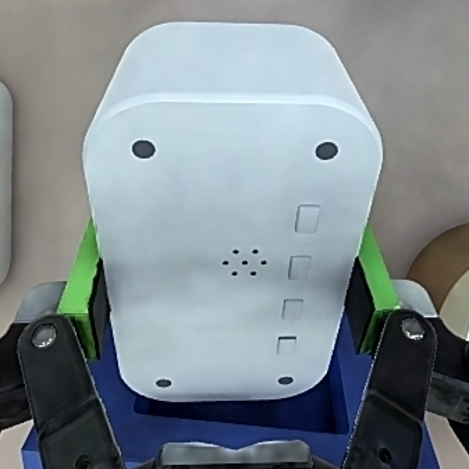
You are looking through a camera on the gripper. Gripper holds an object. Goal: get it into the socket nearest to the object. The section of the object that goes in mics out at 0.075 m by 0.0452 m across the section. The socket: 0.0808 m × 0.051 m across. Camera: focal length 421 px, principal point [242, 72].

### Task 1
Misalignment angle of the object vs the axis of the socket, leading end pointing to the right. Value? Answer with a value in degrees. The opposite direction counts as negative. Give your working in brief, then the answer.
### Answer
Leading end at [224, 340]
50 mm back along its center line: [227, 263]
If it were straight, that would be at [227, 241]
The difference has a component of 1.4 px to the right
At about 2.63 px/mm, that's 1.4 / 2.63 = 0.5 mm
Its back end leans asin(0.5 / 50) = 1° that way, so its leading end points to the left
Answer: -1
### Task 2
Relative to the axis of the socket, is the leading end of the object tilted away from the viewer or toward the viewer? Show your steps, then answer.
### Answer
If it were straight, the object would be seen about 41° from end-on
It's seen about 29° from end-on
Its back end leans 41 - 29 = 12° toward the viewer, so its leading end points away from the viewer
Answer: Away
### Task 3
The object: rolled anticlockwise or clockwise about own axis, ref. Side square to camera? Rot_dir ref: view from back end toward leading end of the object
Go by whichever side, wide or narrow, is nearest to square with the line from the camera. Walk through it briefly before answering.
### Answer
Across its leading end, its midline runs from [166, 341] to [280, 339]
Square to the camera, that would run from [166, 339] to [281, 342]
So it's rolled about 3° anticlockwise
Answer: Anticlockwise
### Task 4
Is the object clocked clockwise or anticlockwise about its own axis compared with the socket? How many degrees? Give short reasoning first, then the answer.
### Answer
Across its leading end, its midline runs from [166, 341] to [280, 339]
Matched to the socket, that would run from [167, 334] to [281, 346]
So it's rolled about 7° anticlockwise
Answer: 7° anticlockwise
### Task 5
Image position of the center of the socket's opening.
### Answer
[244, 359]
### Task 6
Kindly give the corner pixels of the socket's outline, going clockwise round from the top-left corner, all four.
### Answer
[164, 303], [331, 317], [350, 435], [131, 413]
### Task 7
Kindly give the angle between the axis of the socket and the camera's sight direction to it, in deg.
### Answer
39
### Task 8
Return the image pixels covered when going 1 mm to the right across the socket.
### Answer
2.4
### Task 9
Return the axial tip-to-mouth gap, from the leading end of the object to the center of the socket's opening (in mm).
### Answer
7.4
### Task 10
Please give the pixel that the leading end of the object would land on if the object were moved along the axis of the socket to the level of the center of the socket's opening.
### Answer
[223, 354]
